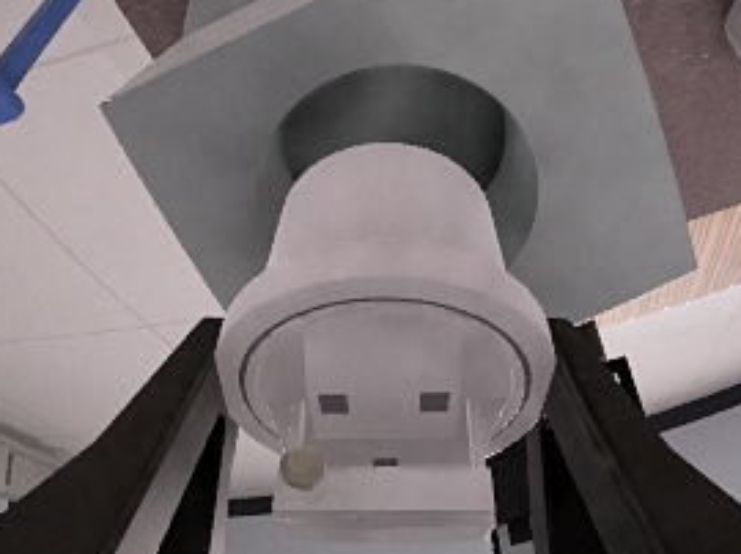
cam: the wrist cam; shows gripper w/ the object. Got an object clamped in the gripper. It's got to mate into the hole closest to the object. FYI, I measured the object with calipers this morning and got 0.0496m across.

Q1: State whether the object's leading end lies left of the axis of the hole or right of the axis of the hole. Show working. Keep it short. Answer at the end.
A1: Leading end at (386, 230), hole at (398, 203)
Gap along the axis ≈ 4.9 mm
Pushed straight in, it lands at (385, 218)
Its miss has a component of 12.9 px left
Scale that way ≈ 5.2 px/mm
Offset = 12.9 / 5.2 = 2.5 mm
Final answer: left
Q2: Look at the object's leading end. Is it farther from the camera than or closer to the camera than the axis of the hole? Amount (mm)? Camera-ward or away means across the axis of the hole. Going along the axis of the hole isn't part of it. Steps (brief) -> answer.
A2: Leading end at (386, 230), hole at (398, 203)
Gap along the axis ≈ 4.9 mm
Pushed straight in, it lands at (385, 218)
Its miss has a component of 14.8 px farther from the camera
Scale that way ≈ 4.59 px/mm
Offset = 14.8 / 4.59 = 3.2 mm
Final answer: farther, 3.2 mm
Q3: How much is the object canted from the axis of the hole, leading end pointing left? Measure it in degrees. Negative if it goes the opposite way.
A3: -1
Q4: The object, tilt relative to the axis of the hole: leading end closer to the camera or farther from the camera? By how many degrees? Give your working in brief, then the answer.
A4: If it were straight, the object would be seen about 29° from end-on
It's seen about 40° from end-on
Its back end leans 40 - 29 = 11° farther from the camera, so its leading end points closer to the camera
Final answer: closer, 11 degrees
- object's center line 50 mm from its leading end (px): (384, 465)
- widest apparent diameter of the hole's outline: 283 px
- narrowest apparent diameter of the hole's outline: 252 px
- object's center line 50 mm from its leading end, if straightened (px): (391, 424)
